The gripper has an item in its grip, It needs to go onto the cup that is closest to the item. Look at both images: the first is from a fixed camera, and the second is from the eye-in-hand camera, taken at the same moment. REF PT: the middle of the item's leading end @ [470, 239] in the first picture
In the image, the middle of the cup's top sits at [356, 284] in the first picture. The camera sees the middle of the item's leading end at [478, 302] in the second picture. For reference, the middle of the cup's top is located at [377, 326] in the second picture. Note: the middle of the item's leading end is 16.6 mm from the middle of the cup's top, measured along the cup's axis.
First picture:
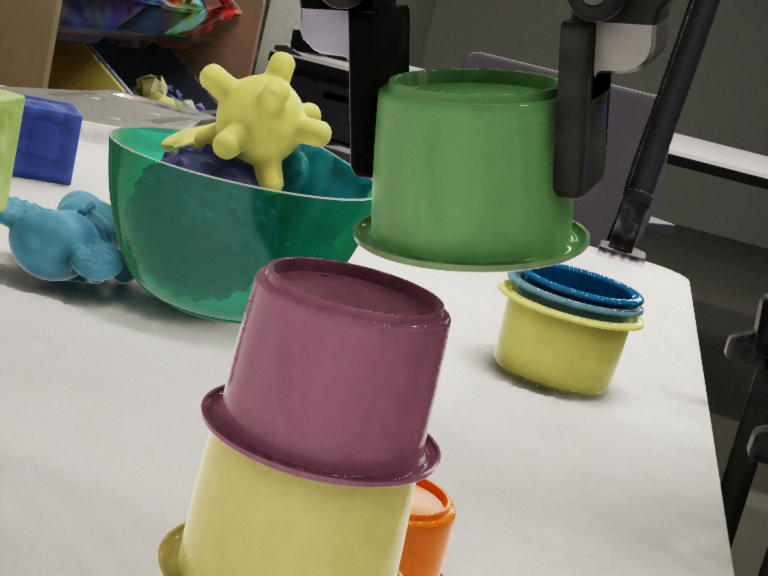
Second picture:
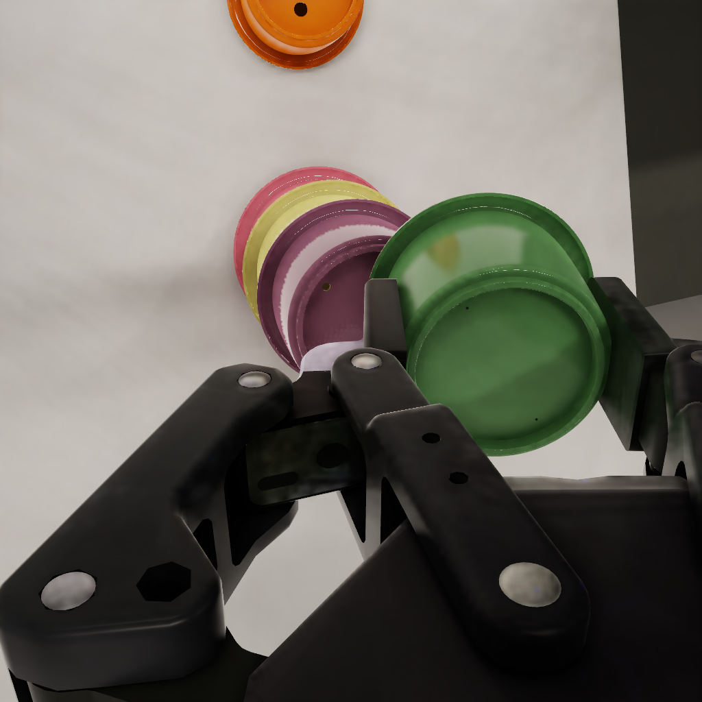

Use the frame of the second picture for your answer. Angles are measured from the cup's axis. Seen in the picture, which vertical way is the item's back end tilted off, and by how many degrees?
Down, 9.5°

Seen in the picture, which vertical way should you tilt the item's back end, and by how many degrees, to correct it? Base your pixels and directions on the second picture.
Up, 9.5°

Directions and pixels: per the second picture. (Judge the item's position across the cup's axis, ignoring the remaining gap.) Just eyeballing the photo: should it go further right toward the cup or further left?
It should go further left.

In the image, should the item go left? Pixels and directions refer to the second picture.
Yes

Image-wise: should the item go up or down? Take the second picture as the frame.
Down

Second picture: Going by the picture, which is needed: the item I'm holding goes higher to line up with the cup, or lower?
lower

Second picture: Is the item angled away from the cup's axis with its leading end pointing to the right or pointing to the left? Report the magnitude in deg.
9.7 degrees right
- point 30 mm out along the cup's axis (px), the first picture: [386, 160]
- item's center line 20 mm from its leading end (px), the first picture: [473, 154]
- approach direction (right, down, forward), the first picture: [-0.23, 0.95, 0.23]
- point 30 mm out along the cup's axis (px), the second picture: [405, 360]
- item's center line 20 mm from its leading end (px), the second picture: [491, 337]
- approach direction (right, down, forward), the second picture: [-0.17, -0.28, 0.94]
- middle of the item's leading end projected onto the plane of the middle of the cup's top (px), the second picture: [457, 288]
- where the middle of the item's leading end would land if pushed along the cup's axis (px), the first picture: [453, 306]

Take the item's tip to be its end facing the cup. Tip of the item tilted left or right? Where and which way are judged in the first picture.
Right

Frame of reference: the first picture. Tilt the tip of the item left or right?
Left
